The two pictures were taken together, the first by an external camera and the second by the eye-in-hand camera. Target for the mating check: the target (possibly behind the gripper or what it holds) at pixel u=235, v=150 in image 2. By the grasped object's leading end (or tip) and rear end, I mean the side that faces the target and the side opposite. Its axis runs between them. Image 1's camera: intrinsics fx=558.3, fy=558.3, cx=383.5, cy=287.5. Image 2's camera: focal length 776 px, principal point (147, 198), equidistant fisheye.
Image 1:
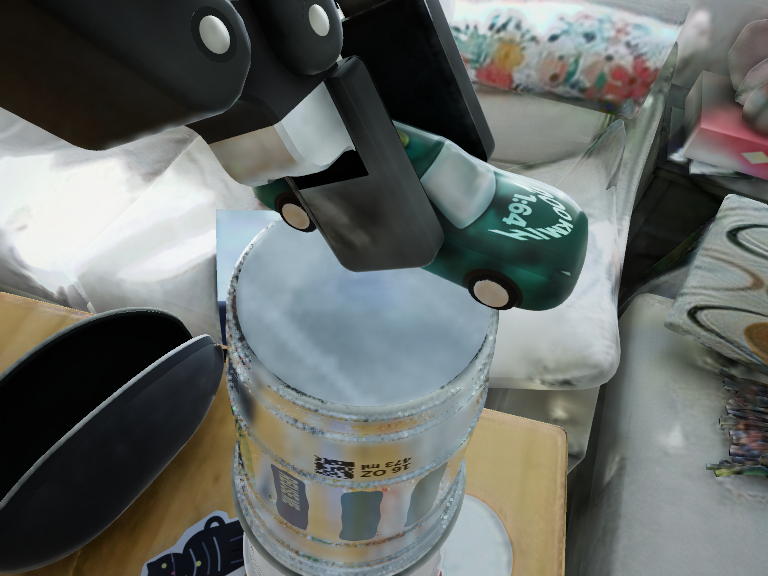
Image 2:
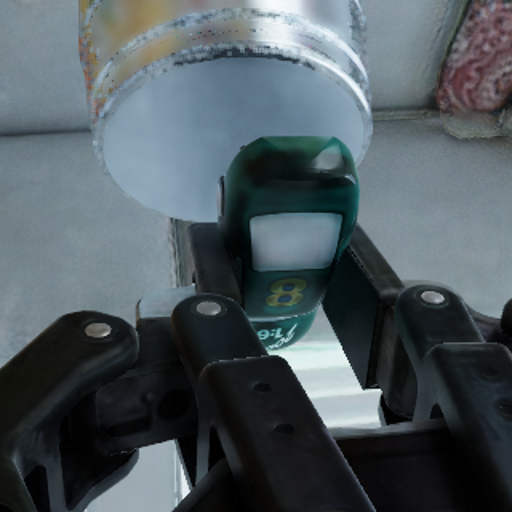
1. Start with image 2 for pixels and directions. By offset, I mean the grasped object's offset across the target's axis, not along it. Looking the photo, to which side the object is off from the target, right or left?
Right

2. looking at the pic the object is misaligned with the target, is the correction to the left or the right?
to the left

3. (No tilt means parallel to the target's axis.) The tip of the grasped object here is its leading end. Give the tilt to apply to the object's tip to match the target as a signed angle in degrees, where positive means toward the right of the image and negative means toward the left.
+2°

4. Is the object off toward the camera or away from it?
away

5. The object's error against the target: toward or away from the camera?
Away

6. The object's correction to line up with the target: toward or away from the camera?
Toward
